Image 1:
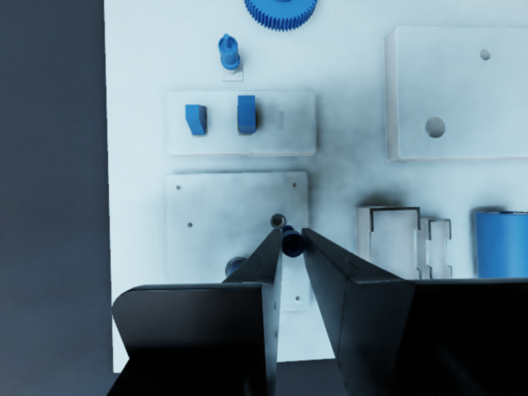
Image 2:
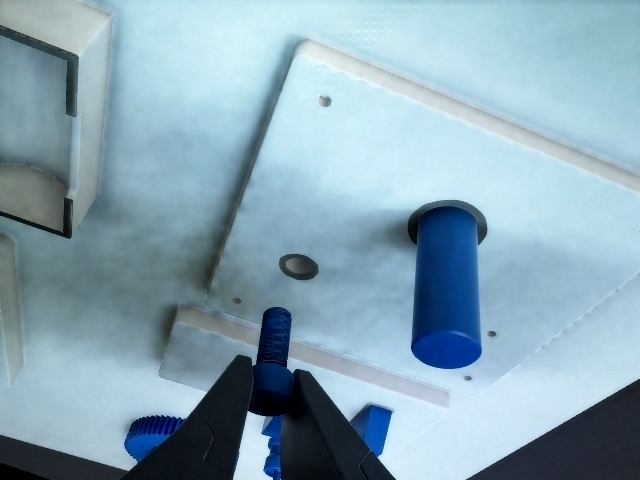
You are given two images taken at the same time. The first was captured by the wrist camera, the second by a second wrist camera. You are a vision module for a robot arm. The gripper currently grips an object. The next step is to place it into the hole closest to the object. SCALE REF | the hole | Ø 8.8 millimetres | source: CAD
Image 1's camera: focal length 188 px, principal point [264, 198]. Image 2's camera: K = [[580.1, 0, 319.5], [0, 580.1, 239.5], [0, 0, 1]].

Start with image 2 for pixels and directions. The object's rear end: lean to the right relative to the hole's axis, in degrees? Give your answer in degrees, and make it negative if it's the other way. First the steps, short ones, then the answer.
Leading end at [277, 316]
20 mm back along its center line: [270, 376]
If it were straight, that would be at [262, 378]
The difference has a component of 7.2 px to the right
At about 3.82 px/mm, that's 7.2 / 3.82 = 1.9 mm
Its rear end leans asin(1.9 / 20) = 5° that way, so its leading end points to the left
Answer: 5

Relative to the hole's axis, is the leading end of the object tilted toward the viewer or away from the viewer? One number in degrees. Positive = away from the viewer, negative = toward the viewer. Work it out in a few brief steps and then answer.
Leading end at [277, 316]
20 mm back along its center line: [270, 376]
If it were straight, that would be at [262, 378]
The difference has a component of 3.3 px toward the viewer
At about 1.85 px/mm, that's 3.3 / 1.85 = 1.8 mm
Its rear end leans asin(1.8 / 20) = 5° that way, so its leading end points away from the viewer
Answer: 5

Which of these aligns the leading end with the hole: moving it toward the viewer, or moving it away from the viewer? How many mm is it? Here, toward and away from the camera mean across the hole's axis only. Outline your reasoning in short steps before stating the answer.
Leading end at [277, 316], hole at [298, 267]
Gap along the axis ≈ 22.6 mm
Pushed straight in, it lands at [292, 257]
Its miss has a component of 8.1 px toward the viewer
Scale that way ≈ 2.02 px/mm
Offset = 8.1 / 2.02 = 4.0 mm
Answer: 4.0 mm away
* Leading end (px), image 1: [287, 230]
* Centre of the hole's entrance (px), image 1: [278, 221]
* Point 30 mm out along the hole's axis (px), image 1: [284, 227]
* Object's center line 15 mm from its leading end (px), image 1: [290, 237]
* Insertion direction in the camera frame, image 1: [-0.05, 0.00, 1.00]
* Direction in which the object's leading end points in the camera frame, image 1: [0.03, -0.10, 0.99]
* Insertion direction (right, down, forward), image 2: [0.15, -0.73, 0.67]
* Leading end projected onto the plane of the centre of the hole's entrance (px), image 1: [282, 226]
